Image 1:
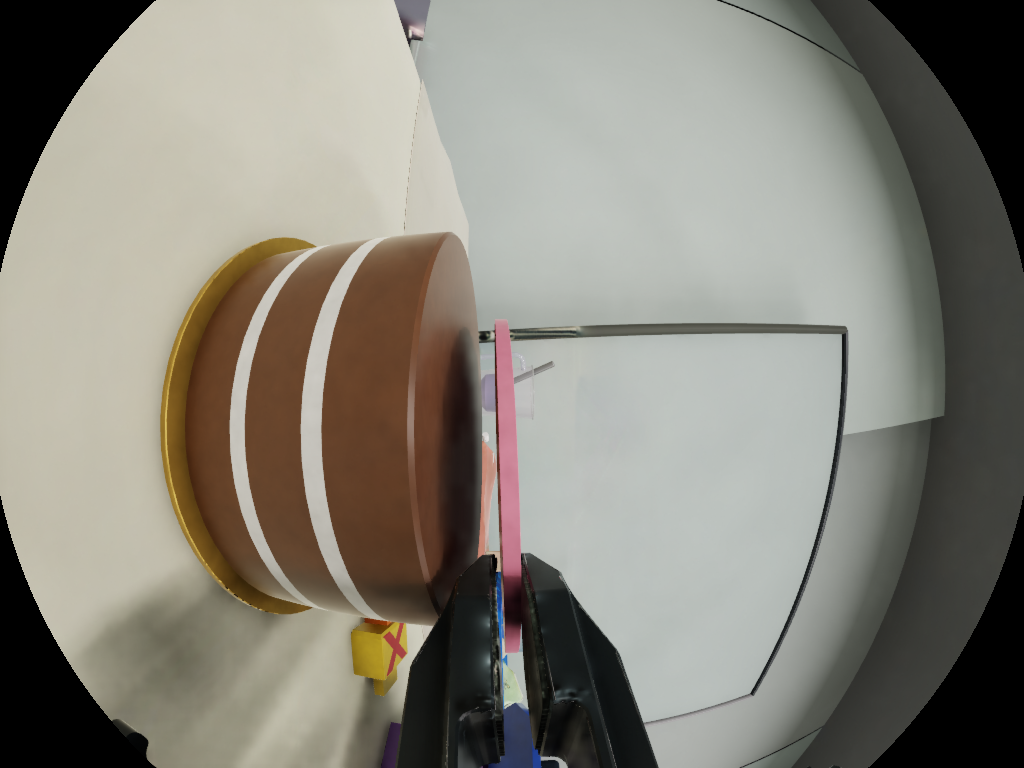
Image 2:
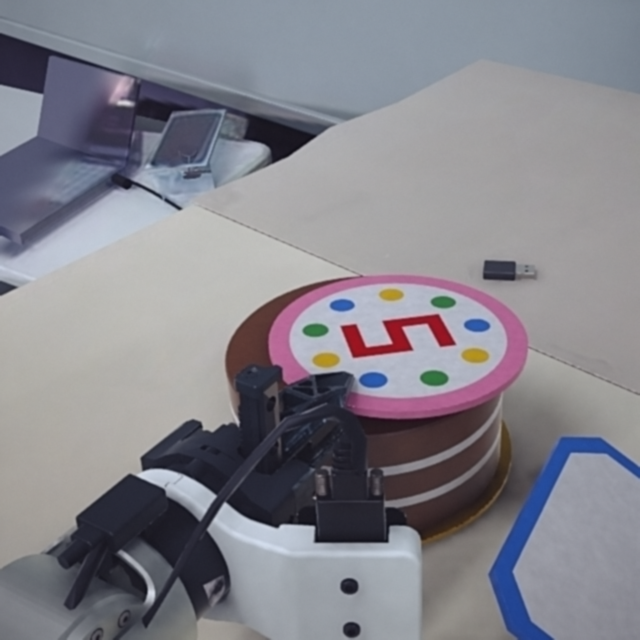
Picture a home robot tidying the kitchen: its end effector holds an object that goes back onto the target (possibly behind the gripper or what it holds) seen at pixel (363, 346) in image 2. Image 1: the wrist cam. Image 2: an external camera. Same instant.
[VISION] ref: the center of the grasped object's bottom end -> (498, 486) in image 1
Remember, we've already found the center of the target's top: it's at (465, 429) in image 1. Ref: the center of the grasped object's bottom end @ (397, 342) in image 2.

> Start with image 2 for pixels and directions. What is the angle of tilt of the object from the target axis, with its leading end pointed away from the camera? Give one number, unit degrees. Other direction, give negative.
-3

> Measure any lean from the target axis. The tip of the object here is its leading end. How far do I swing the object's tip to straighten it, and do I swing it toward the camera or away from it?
3°, away from the camera

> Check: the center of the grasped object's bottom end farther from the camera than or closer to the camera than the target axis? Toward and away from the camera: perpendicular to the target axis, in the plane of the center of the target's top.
closer

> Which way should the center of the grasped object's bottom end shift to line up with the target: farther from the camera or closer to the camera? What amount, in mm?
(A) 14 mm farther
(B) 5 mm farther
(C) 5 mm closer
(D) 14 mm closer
A

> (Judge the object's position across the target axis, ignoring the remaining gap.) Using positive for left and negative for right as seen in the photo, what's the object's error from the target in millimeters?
-17 mm

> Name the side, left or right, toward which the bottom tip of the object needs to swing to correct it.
right

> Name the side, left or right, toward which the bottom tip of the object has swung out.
left
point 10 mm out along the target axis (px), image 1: (492, 429)
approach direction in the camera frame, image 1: [-1.00, 0.01, 0.01]
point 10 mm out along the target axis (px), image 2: (362, 330)
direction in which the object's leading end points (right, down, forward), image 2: [0.03, 0.86, 0.51]
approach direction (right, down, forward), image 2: [0.07, 0.83, 0.55]
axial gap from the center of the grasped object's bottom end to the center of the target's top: 12 mm
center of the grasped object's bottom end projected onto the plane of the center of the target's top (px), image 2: (397, 361)
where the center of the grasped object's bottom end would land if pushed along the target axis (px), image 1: (467, 486)
